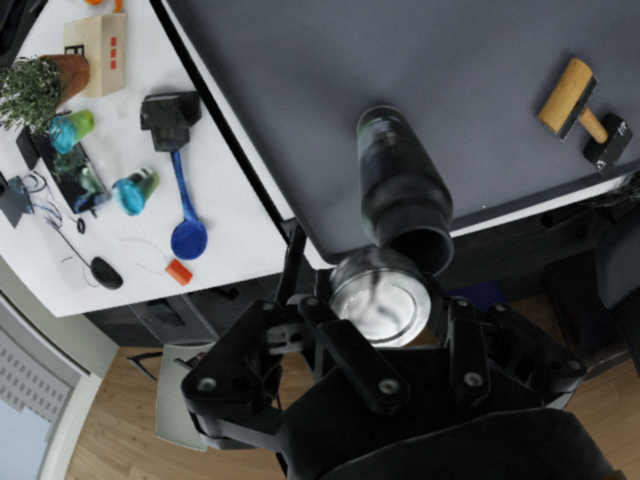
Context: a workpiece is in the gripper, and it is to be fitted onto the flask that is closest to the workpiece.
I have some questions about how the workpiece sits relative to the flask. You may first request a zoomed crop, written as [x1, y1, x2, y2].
[220, 130, 510, 420]
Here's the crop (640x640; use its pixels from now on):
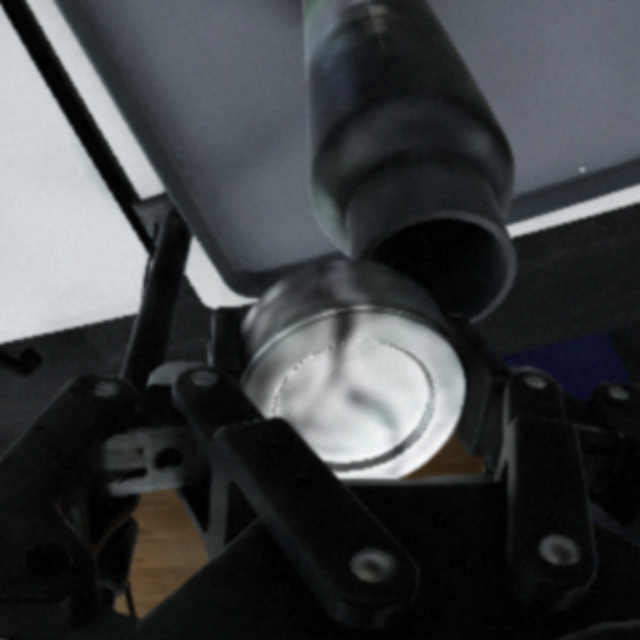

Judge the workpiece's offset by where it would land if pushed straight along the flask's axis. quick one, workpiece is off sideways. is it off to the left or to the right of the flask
to the left

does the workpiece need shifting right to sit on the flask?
yes

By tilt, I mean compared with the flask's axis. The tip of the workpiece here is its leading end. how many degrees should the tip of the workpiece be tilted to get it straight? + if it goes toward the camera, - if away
+15°

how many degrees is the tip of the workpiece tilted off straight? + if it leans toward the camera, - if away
-15°

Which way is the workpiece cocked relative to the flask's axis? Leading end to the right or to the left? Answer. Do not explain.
left

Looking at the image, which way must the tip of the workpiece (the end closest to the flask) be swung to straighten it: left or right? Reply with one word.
right

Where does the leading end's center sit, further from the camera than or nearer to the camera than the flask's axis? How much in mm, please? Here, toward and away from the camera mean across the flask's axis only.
1 mm further

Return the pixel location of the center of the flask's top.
[436, 279]

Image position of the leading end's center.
[341, 356]

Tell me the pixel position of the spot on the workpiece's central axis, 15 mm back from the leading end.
[350, 390]

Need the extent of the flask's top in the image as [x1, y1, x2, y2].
[352, 210, 517, 336]

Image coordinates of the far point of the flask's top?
[439, 336]

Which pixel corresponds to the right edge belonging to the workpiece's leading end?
[444, 332]

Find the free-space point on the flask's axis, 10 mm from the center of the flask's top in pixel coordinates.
[441, 303]

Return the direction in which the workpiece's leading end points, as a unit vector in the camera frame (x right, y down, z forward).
[0.03, -0.39, 0.92]

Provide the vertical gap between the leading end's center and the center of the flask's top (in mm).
23

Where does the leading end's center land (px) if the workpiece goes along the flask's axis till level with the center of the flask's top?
[338, 296]

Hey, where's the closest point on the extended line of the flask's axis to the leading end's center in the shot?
[449, 338]
